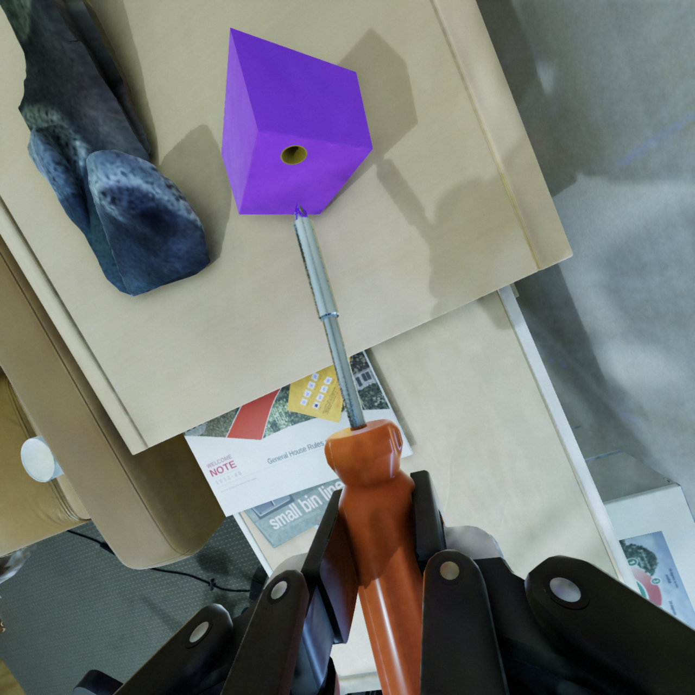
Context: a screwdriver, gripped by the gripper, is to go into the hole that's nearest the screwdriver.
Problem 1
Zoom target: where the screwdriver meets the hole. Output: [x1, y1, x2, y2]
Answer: [230, 110, 410, 290]
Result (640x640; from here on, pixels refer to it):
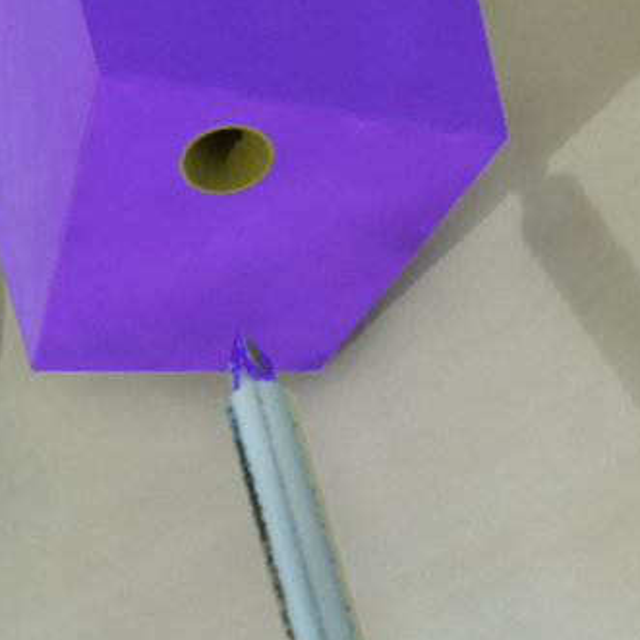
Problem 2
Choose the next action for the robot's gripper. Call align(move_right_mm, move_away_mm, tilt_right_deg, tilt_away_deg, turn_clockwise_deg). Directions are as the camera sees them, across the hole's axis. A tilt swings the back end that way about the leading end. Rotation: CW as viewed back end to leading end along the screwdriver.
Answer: align(4.0, -3.5, -1, 18, 0)
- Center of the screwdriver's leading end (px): [239, 334]
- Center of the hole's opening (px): [226, 161]
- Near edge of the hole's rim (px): [219, 129]
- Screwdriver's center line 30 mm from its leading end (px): [294, 534]
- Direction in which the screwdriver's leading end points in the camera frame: [-0.27, -0.94, 0.19]
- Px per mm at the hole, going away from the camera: 5.6
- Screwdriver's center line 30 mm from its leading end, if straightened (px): [299, 564]
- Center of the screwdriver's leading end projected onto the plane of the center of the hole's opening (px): [200, 186]
